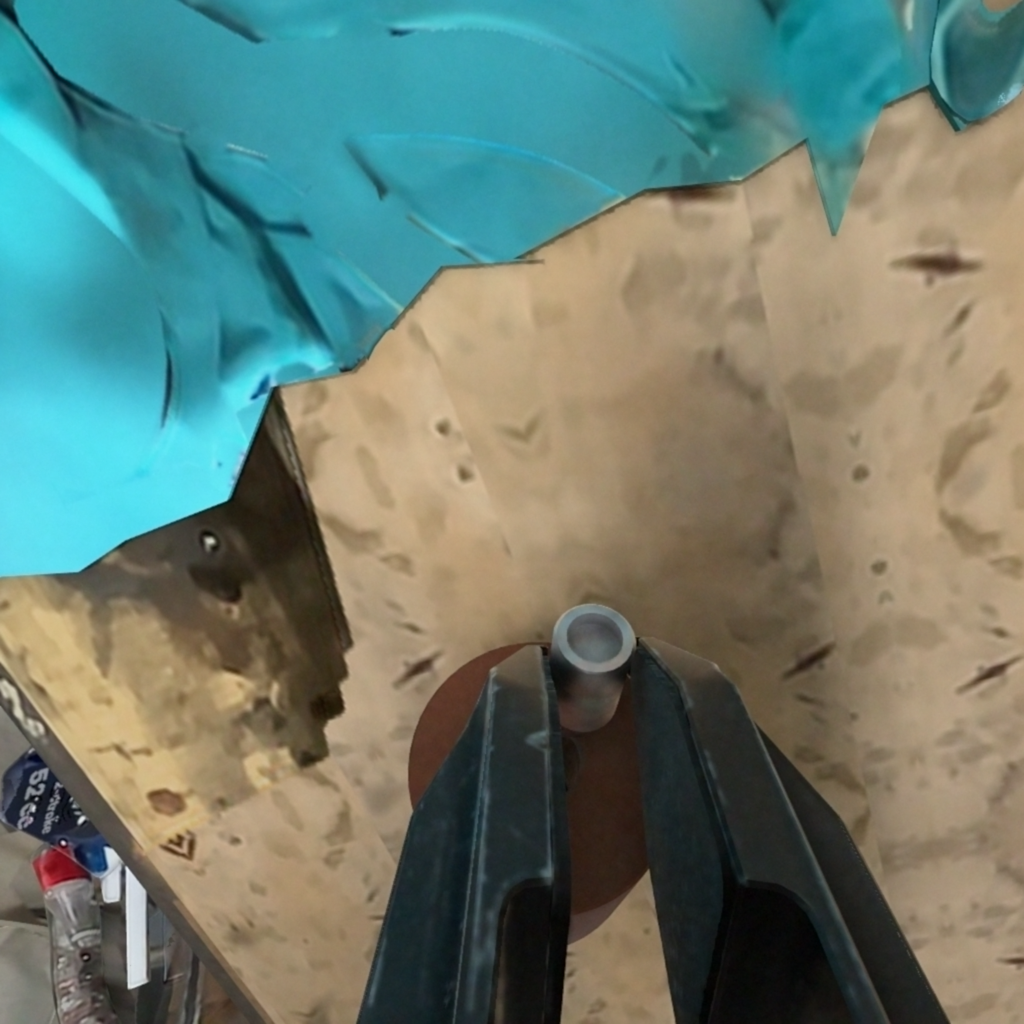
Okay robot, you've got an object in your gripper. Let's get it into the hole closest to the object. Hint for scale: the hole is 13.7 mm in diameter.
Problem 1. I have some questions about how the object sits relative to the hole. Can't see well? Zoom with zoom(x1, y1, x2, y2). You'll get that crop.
zoom(430, 600, 670, 840)
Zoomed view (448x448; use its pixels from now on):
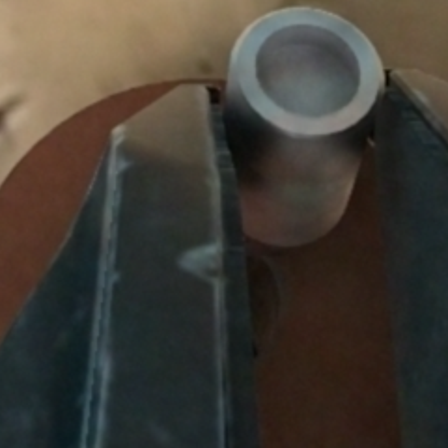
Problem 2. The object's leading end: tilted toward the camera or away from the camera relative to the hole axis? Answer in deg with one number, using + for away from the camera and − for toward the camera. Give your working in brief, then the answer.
Leading end at (263, 253)
30 mm back along its center line: (300, 101)
If it were straight, that would be at (302, 106)
The difference has a component of 3.8 px away from the camera
At about 11.33 px/mm, that's 3.8 / 11.33 = 0.3 mm
Its tail end leans asin(0.3 / 30) = 1° that way, so its leading end points toward the camera
Answer: -1
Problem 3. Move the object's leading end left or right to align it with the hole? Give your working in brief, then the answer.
Leading end at (263, 253), hole at (211, 299)
Gap along the axis ≈ 5.3 mm
Pushed straight in, it lands at (258, 273)
Its miss has a component of 40.3 px right
Scale that way ≈ 10.15 px/mm
Offset = 40.3 / 10.15 = 4.0 mm
Answer: left
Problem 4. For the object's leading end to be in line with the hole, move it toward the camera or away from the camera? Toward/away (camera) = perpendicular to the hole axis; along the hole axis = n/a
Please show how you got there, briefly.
Leading end at (263, 253), hole at (211, 299)
Gap along the axis ≈ 5.3 mm
Pushed straight in, it lands at (258, 273)
Its miss has a component of 37.6 px away from the camera
Scale that way ≈ 9.91 px/mm
Offset = 37.6 / 9.91 = 3.8 mm
Answer: toward
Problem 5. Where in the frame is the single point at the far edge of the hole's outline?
(226, 234)
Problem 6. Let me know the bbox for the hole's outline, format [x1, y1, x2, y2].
[142, 232, 279, 371]
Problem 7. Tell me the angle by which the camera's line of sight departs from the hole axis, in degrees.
20°
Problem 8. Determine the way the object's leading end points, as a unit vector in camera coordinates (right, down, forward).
[-0.03, 0.66, 0.75]
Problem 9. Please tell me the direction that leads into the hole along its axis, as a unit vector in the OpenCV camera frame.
[-0.03, 0.65, 0.76]
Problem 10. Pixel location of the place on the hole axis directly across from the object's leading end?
(215, 279)
